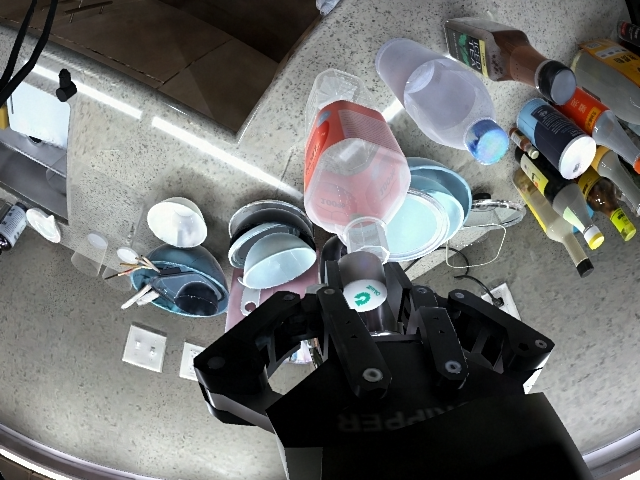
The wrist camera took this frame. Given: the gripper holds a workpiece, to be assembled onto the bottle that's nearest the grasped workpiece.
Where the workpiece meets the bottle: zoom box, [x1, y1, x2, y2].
[290, 210, 400, 320]
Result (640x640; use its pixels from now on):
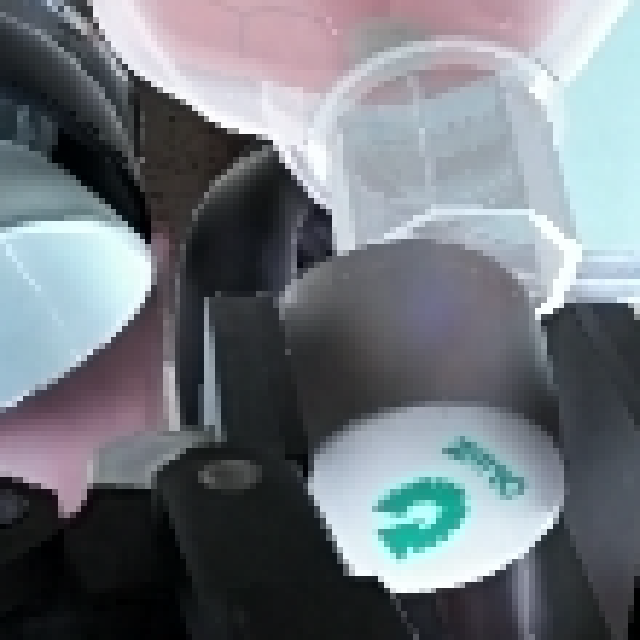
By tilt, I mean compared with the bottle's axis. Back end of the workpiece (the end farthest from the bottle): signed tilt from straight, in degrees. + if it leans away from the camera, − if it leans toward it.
-14°
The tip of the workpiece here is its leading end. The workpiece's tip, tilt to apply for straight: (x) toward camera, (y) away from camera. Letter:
x
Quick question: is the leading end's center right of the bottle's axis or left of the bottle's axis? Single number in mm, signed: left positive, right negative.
8
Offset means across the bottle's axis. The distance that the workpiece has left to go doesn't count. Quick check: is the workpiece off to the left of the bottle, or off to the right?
It's off to the left.
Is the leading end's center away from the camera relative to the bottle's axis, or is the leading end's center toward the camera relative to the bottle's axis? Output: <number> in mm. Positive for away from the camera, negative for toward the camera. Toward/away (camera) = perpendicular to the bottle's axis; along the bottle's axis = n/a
2
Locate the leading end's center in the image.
(398, 351)
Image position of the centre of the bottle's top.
(461, 280)
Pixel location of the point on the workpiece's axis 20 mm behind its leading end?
(418, 480)
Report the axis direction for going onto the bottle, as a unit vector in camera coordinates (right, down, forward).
[-0.03, -0.76, 0.65]
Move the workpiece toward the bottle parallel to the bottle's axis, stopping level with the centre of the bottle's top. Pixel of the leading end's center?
(391, 304)
